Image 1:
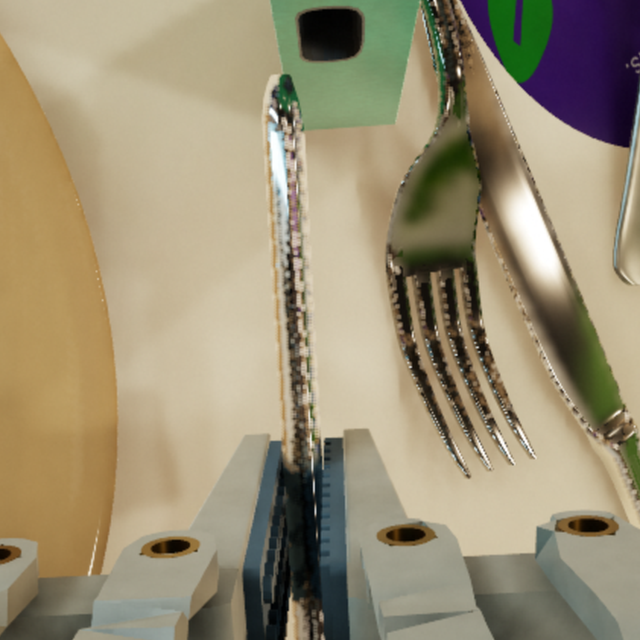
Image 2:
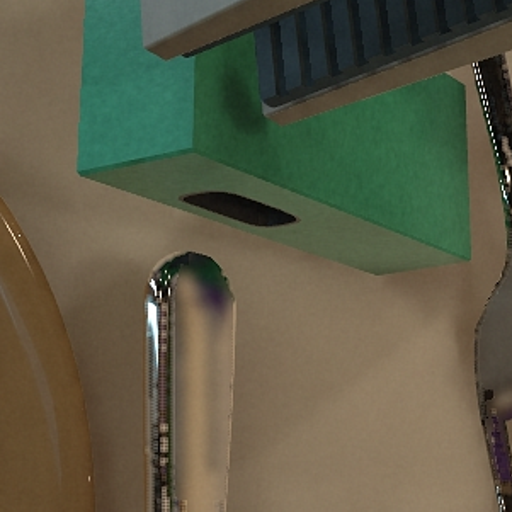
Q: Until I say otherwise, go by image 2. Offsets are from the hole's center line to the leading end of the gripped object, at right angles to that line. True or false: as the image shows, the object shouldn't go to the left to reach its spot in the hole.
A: True
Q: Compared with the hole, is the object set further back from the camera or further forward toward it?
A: Further back
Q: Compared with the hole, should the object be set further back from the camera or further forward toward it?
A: Further forward
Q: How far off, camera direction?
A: 2.6 mm too far from the camera.
